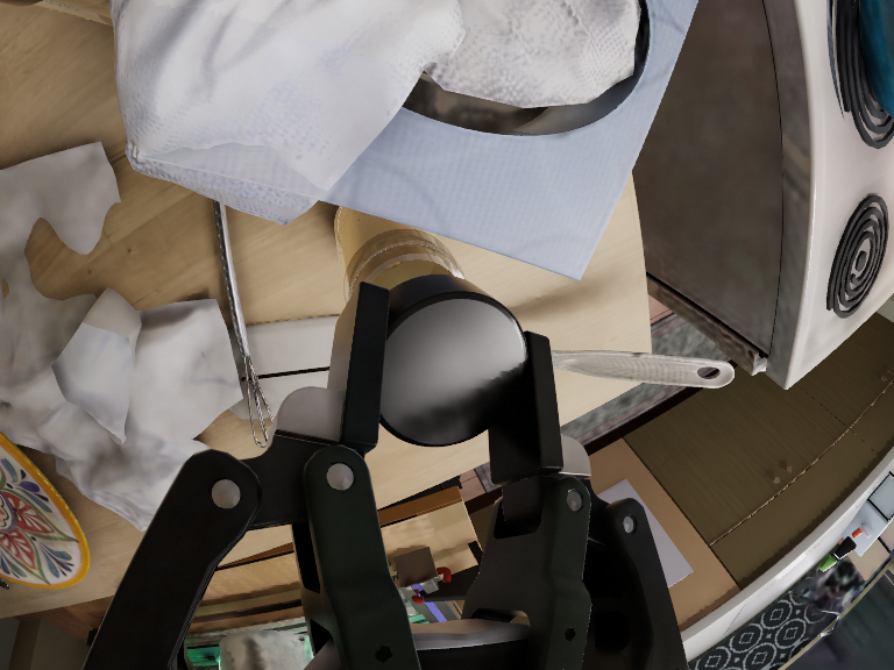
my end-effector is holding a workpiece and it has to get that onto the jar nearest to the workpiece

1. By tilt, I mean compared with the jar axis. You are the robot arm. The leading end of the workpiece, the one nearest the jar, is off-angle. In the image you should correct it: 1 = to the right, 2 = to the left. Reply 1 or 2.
1

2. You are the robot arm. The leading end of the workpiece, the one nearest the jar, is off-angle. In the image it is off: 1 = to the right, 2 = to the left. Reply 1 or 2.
2

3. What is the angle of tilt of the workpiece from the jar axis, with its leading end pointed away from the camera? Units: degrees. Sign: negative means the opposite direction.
5.7

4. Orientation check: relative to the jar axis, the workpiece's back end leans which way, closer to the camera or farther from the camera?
closer

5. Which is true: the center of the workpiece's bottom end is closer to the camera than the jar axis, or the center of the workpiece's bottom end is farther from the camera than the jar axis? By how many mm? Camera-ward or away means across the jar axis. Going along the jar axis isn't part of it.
farther, 2 mm

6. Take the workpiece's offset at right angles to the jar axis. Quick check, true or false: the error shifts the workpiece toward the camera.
False
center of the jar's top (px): (413, 310)
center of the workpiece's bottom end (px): (431, 350)
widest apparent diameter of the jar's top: 119 px
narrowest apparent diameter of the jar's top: 103 px
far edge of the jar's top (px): (434, 354)
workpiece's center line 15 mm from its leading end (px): (451, 374)
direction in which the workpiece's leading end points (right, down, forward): [-0.34, -0.35, 0.87]

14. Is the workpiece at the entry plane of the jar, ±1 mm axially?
no
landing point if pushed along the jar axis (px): (415, 314)
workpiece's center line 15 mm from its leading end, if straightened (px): (446, 382)
